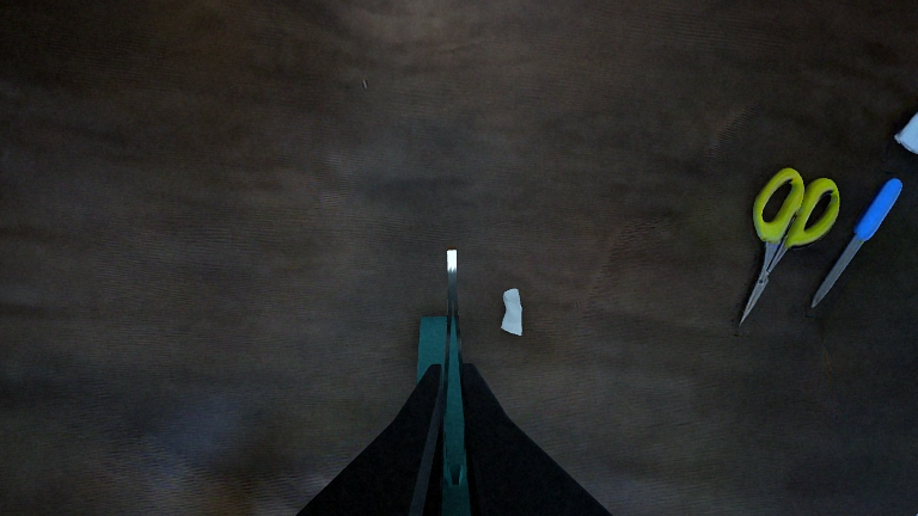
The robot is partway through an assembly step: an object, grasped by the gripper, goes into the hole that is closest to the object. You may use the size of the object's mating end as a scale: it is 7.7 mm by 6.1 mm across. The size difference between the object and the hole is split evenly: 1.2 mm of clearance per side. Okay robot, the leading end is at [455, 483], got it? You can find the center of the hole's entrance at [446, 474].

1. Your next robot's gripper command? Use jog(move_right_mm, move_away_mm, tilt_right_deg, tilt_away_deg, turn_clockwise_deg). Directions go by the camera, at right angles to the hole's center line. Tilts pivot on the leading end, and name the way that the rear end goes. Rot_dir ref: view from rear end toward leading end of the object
jog(-3.1, 10.5, 1, 7, -2)

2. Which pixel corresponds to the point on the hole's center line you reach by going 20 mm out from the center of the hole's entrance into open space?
[445, 428]

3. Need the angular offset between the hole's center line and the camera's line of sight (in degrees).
43.1 deg

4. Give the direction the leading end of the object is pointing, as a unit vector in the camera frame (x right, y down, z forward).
[0.01, 0.91, 0.42]

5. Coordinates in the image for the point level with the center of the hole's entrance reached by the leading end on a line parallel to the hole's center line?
[455, 501]
